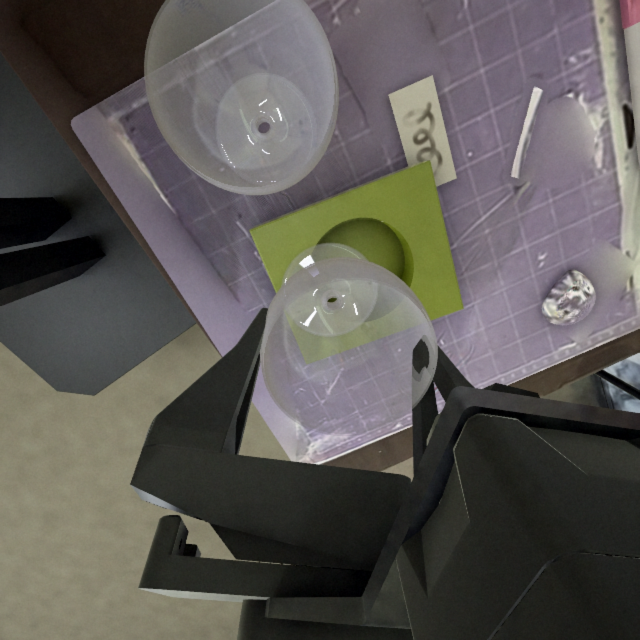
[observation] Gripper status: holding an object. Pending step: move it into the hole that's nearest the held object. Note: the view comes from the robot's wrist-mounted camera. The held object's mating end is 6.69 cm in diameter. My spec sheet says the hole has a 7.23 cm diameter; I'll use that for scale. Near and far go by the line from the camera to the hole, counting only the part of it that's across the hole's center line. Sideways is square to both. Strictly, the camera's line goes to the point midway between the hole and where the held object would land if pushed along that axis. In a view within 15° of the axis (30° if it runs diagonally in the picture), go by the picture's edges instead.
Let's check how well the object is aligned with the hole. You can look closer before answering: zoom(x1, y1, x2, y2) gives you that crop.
zoom(170, 130, 470, 430)
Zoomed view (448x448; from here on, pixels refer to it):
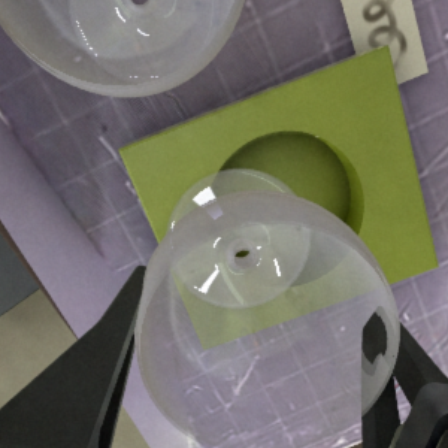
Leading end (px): x=238, y=241
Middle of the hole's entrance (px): x=285, y=213
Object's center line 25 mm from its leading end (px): x=243, y=258
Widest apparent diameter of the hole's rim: 161 px
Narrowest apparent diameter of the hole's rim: 152 px
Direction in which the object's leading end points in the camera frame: [-0.06, -0.36, 0.93]
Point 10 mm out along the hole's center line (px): x=289, y=218
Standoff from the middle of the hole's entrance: 0.3 mm
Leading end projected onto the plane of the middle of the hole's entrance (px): x=238, y=241
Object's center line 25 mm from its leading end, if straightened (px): x=243, y=257

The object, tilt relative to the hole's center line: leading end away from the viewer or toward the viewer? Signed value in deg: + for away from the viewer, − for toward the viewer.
-1

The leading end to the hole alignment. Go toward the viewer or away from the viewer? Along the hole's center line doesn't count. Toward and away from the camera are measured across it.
Toward
